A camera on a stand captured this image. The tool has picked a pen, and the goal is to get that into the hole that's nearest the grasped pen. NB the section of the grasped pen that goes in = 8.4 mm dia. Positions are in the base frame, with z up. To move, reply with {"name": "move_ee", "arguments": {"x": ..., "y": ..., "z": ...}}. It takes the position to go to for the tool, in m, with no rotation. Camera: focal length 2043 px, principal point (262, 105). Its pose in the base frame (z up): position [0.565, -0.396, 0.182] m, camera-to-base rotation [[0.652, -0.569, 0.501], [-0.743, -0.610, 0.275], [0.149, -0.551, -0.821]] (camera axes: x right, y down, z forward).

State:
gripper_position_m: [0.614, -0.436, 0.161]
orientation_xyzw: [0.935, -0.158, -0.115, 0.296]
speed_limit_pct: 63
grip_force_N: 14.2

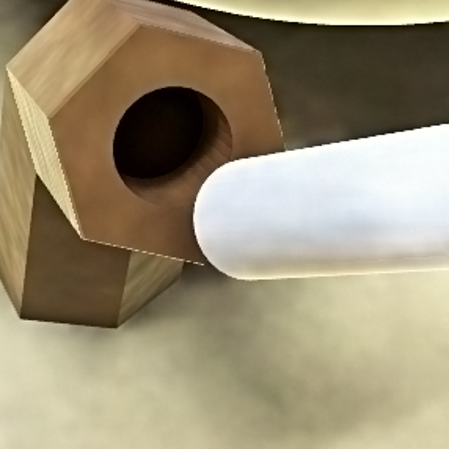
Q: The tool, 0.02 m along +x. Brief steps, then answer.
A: Now at [0.614, -0.436, 0.161]
Move by [0.020, 0.000, 0.000]
x: 0.614 + 0.020 = 0.634
y: -0.436 + 0.000 = -0.436
z: 0.161 + 0.000 = 0.161
Answer: {"name": "move_ee", "arguments": {"x": 0.634, "y": -0.436, "z": 0.161}}
